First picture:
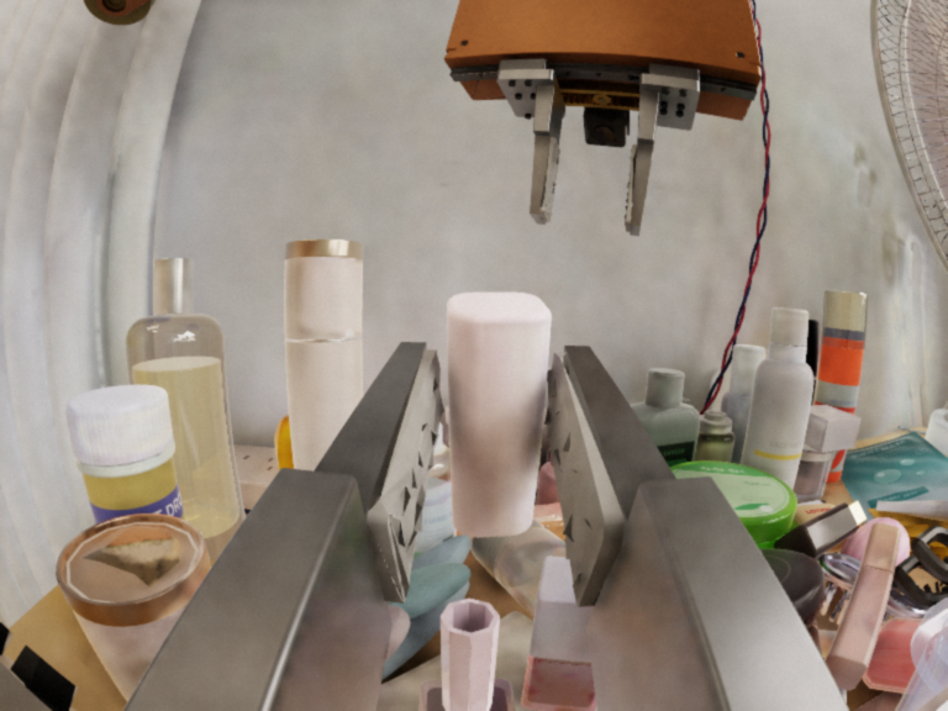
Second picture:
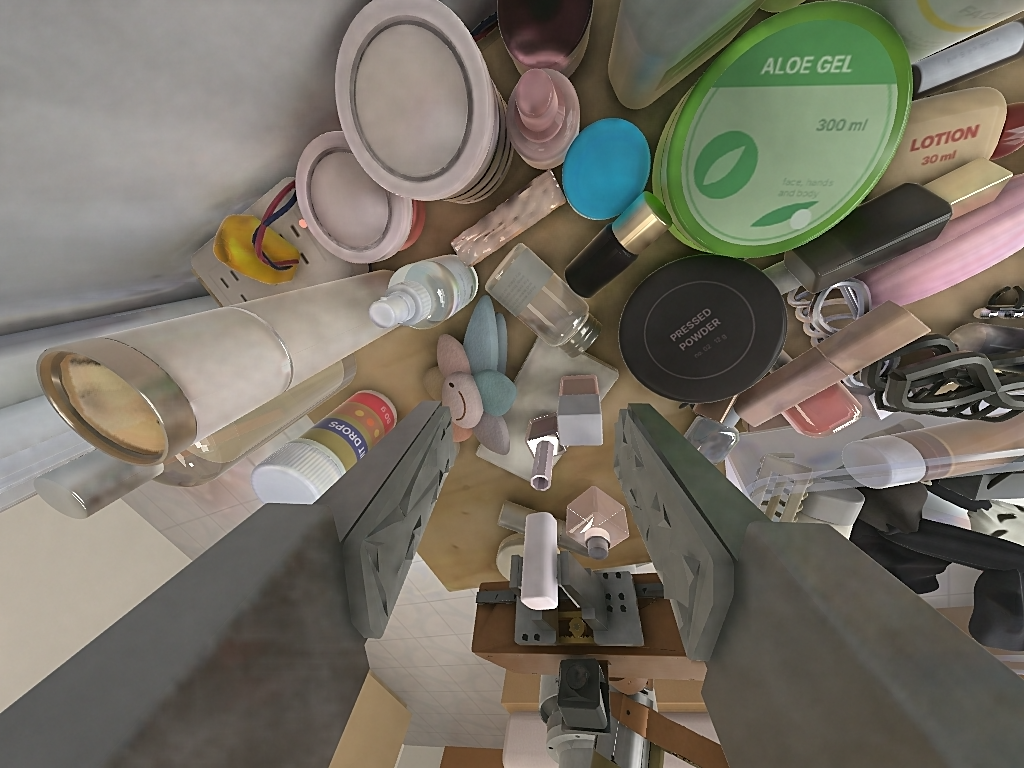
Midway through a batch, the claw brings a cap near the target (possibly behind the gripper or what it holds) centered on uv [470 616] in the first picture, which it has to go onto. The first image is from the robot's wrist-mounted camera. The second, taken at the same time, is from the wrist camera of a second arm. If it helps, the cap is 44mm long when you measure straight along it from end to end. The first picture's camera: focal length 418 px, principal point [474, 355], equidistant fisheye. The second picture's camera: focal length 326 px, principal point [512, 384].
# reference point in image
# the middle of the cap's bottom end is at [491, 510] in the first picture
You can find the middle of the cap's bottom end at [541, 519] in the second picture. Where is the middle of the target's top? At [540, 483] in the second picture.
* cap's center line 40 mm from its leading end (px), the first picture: [496, 322]
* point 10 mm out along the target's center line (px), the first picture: [471, 586]
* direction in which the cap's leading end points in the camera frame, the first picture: [0.00, 0.93, 0.37]
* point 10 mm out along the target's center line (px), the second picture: [539, 493]
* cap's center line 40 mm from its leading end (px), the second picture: [539, 596]
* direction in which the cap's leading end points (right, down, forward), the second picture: [0.10, -0.63, 0.77]
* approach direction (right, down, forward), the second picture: [0.18, -0.43, 0.88]
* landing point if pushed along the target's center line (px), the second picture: [545, 482]
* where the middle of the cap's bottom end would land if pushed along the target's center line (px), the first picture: [485, 617]
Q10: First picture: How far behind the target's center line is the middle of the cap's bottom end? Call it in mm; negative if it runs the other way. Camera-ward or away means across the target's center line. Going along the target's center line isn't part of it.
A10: -0.2
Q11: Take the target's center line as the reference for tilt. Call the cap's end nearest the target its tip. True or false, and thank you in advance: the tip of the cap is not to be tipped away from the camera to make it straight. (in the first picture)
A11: True
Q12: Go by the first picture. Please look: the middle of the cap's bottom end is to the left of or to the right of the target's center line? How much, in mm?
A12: right, 3.7 mm
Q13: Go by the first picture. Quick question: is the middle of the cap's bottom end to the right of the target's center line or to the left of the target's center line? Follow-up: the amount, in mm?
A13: right, 3.7 mm
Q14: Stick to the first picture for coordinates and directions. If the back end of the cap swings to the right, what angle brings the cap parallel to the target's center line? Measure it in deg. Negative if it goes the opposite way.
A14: 1
